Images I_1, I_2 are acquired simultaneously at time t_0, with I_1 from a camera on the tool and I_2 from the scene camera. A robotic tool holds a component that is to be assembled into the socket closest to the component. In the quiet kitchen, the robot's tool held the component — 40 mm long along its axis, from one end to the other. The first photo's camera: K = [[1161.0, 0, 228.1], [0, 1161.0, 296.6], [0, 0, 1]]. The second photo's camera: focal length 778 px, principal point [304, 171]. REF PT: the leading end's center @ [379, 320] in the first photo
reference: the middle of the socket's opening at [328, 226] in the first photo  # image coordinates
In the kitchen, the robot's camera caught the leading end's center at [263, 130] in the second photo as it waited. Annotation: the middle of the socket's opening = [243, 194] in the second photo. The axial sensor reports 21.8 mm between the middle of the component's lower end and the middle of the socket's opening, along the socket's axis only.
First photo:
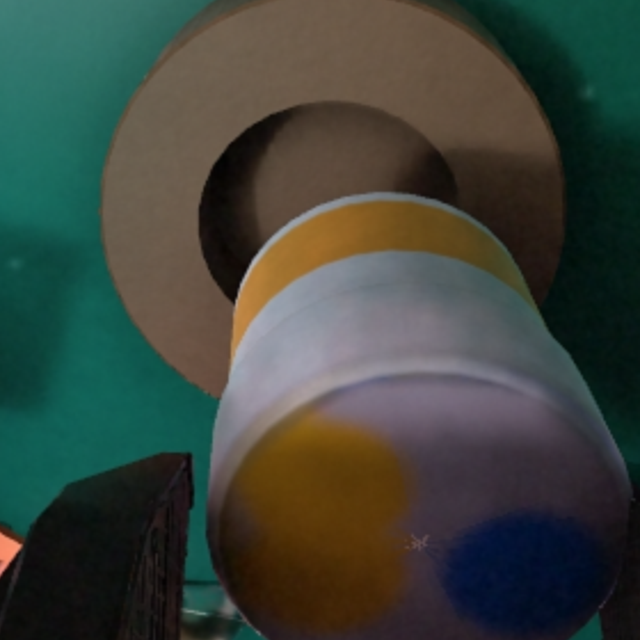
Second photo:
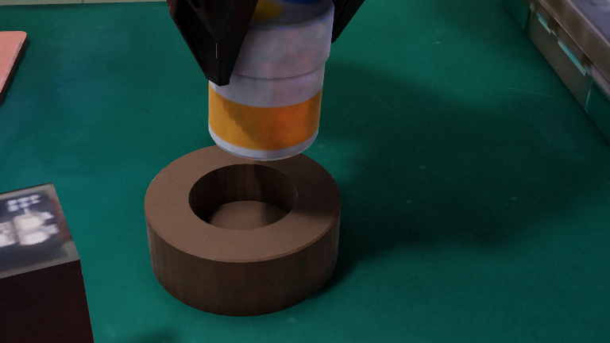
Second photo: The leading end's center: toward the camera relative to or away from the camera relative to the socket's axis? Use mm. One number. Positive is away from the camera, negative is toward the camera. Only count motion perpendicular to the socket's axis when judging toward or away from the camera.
1.4

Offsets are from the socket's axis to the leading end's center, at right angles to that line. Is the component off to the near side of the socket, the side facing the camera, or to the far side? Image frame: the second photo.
far

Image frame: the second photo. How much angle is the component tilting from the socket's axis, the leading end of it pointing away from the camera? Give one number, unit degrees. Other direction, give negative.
1

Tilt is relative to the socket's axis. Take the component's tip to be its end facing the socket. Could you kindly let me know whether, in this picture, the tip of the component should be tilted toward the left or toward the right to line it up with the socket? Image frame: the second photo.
The tip should be tilted toward the right.
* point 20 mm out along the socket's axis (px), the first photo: [328, 288]
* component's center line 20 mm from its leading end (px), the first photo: [391, 416]
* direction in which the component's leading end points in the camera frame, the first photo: [0.06, -0.43, 0.90]
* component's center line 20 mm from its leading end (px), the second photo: [266, 68]
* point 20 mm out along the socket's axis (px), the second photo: [242, 138]
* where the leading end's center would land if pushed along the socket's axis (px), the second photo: [263, 191]
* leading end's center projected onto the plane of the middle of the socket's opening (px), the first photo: [372, 248]
